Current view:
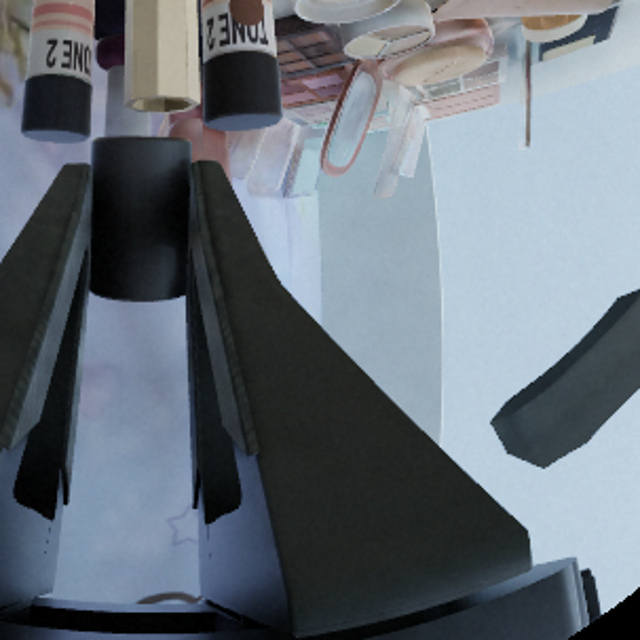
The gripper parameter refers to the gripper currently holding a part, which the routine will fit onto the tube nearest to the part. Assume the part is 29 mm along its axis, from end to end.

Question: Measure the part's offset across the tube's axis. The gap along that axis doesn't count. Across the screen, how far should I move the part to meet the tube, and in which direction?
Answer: 4 mm to the right
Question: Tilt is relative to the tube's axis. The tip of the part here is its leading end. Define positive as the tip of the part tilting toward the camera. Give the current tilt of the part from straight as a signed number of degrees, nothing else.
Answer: 8
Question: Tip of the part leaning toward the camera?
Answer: Yes
